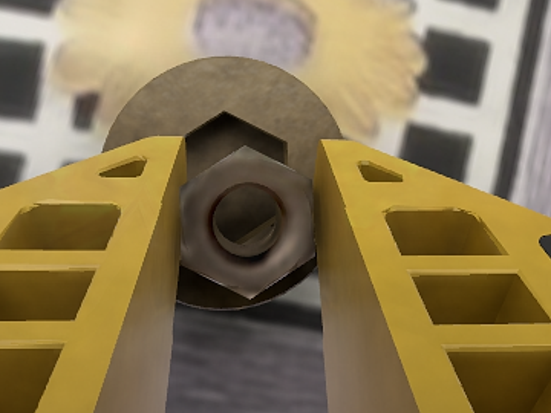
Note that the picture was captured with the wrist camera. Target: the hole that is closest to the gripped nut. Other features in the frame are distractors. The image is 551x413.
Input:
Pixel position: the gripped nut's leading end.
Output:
x=245, y=213

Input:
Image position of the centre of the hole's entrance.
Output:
x=226, y=181

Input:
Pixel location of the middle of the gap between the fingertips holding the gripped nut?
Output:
x=248, y=163

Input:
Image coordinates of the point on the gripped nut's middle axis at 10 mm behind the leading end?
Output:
x=247, y=220

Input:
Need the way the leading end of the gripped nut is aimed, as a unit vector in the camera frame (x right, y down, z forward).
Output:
[-0.10, 0.10, 0.99]

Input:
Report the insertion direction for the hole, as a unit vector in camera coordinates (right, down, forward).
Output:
[-0.09, 0.09, 0.99]

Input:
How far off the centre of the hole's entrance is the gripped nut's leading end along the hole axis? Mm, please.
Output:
Can't tell exactly from nearly end-on: about 0 to 4 mm. A side view would help.

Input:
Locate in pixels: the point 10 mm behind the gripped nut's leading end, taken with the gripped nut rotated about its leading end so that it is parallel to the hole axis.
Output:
x=247, y=220

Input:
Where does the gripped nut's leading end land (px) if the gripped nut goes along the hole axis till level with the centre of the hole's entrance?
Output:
x=245, y=213

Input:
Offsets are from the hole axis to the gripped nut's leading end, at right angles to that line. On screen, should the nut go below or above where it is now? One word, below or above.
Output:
above

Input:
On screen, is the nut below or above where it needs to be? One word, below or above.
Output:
below

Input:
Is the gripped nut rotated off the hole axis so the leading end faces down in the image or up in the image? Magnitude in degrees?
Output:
0.2° down

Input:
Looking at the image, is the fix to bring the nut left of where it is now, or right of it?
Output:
The fix is to bring it left.
